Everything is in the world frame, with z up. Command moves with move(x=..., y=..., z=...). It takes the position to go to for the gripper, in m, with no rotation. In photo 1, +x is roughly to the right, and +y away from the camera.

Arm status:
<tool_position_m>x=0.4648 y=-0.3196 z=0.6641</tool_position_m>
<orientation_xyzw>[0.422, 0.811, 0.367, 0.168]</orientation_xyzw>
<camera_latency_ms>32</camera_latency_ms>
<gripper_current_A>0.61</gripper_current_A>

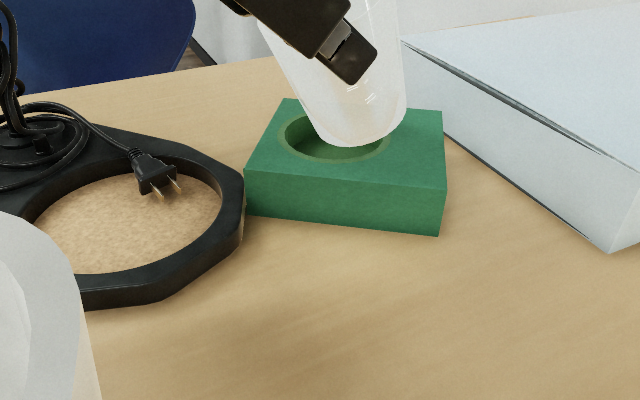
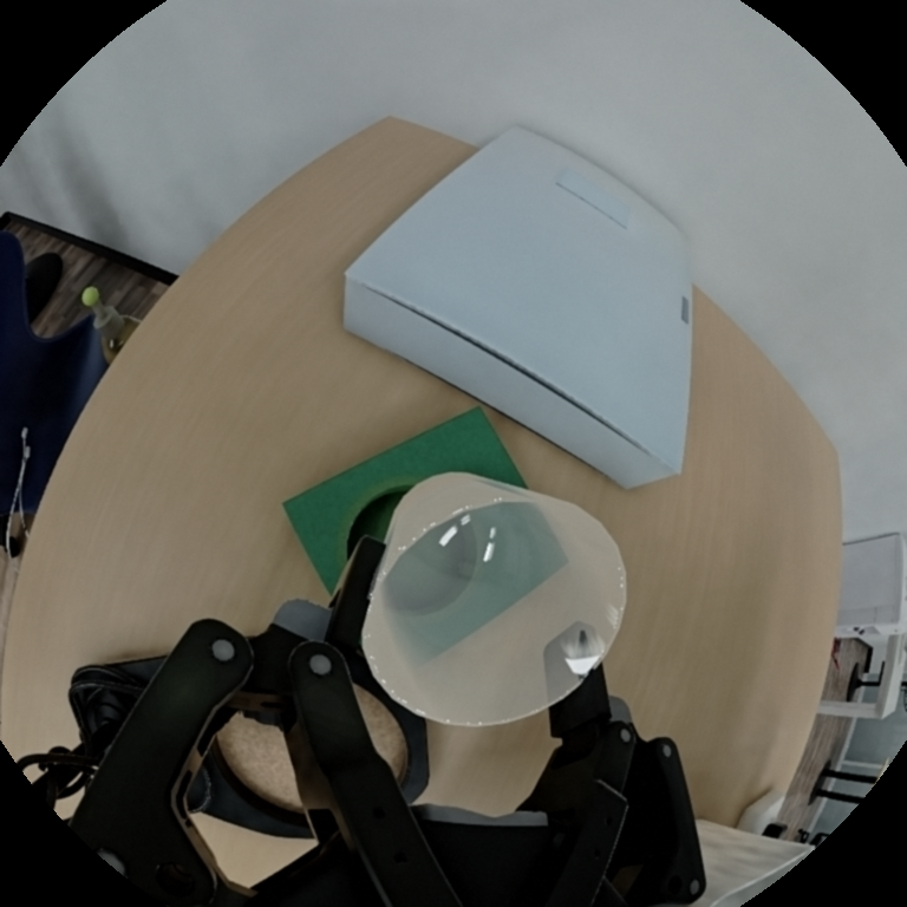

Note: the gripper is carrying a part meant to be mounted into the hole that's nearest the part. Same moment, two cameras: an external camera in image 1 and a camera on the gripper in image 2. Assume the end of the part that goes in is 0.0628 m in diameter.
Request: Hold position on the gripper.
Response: move(x=0.4648, y=-0.3196, z=0.6641)
